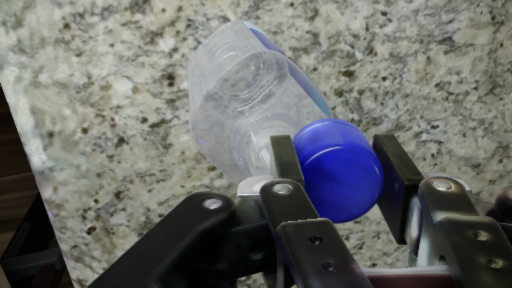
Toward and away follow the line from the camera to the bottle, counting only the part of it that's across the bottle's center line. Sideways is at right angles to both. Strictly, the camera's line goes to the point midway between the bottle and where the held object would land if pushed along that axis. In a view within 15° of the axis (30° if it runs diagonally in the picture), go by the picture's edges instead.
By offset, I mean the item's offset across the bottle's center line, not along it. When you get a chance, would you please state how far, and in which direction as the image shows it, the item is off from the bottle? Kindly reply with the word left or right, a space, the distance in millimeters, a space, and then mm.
right 16.4 mm
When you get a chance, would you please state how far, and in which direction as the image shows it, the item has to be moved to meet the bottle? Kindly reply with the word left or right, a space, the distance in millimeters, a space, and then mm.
left 16.4 mm
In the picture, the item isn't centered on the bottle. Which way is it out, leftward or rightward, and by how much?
Rightward, 16.4 mm
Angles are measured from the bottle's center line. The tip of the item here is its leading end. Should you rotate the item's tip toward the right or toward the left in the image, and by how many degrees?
Toward the left, 6°
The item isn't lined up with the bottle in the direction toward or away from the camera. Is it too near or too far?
Too near
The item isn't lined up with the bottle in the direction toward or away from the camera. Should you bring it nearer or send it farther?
Farther
